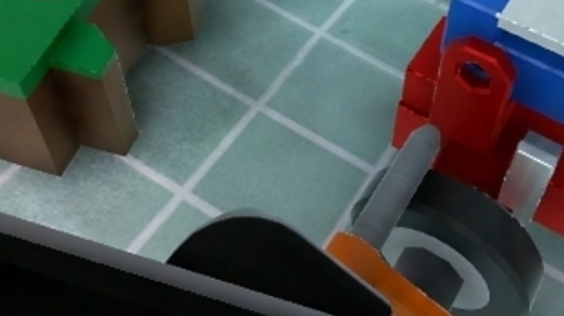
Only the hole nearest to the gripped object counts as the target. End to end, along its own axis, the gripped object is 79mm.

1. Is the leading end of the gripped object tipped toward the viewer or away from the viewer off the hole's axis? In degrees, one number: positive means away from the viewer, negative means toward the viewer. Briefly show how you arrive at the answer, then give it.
Leading end at [432, 130]
30 mm back along its center line: [374, 225]
If it were straight, that would be at [372, 225]
The difference has a component of 1.2 px toward the viewer
At about 1.92 px/mm, that's 1.2 / 1.92 = 0.6 mm
Its back end leans asin(0.6 / 30) = 1° that way, so its leading end points away from the viewer
So: +1
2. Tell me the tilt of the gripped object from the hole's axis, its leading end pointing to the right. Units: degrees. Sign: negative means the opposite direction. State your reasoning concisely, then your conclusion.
Leading end at [432, 130]
30 mm back along its center line: [374, 225]
If it were straight, that would be at [372, 225]
The difference has a component of 1.4 px to the right
At about 4.49 px/mm, that's 1.4 / 4.49 = 0.3 mm
Its back end leans asin(0.3 / 30) = 1° that way, so its leading end points to the left
So: -1
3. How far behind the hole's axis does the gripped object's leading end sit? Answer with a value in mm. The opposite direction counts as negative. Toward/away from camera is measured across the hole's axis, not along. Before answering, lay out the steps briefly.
Leading end at [432, 130], hole at [473, 78]
Gap along the axis ≈ 13.1 mm
Pushed straight in, it lands at [454, 94]
Its miss has a component of 23.3 px away from the viewer
Scale that way ≈ 2.33 px/mm
Offset = 23.3 / 2.33 = 10.0 mm
So: +10.0
